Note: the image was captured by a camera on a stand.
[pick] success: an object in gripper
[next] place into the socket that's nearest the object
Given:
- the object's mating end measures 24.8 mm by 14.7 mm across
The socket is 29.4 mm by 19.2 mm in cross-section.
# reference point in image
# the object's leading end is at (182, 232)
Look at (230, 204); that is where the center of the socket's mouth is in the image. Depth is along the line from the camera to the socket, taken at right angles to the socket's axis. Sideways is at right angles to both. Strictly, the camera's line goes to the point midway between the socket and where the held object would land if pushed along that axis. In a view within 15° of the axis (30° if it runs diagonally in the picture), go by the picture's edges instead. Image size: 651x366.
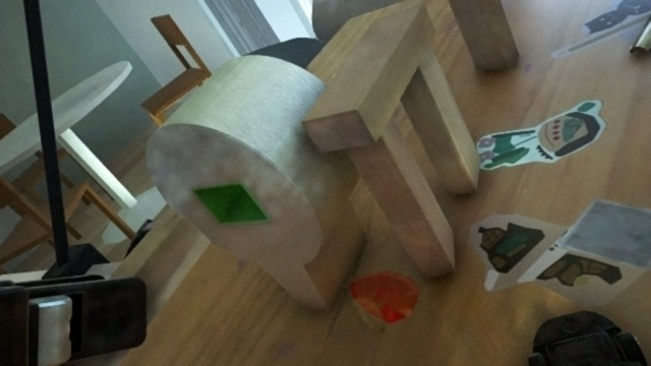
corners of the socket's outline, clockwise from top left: (193, 190), (240, 184), (268, 219), (221, 222)
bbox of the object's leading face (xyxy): [154, 214, 212, 248]
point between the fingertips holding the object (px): (119, 306)
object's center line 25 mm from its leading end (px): (140, 284)
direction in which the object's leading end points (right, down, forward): [0.42, -0.68, 0.60]
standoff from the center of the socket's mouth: 20.2 mm
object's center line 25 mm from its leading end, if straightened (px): (140, 284)
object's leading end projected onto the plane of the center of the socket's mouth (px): (211, 196)
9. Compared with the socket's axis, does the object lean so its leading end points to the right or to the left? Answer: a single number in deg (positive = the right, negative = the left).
0.2
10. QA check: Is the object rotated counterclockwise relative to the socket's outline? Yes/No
Yes
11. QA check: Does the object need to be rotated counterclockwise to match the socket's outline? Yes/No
No
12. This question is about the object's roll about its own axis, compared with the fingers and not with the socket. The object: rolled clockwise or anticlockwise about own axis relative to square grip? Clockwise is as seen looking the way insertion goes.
anticlockwise
